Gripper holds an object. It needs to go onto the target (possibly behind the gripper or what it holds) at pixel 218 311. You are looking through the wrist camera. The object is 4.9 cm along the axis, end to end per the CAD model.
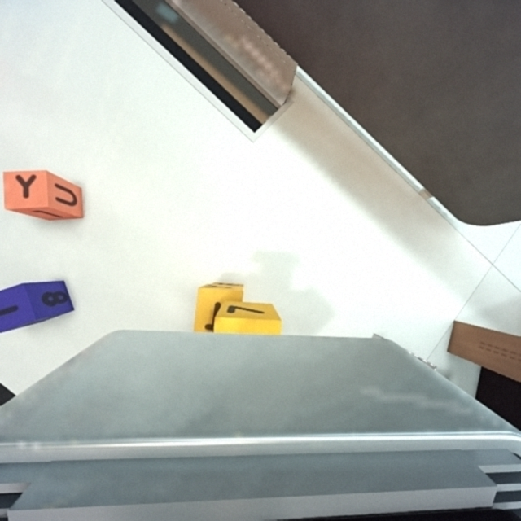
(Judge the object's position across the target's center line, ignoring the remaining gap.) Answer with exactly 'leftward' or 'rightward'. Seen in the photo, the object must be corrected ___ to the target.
leftward

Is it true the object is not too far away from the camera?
No

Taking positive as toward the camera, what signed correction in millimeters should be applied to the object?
+4.1 mm

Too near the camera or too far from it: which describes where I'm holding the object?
Too far from it.
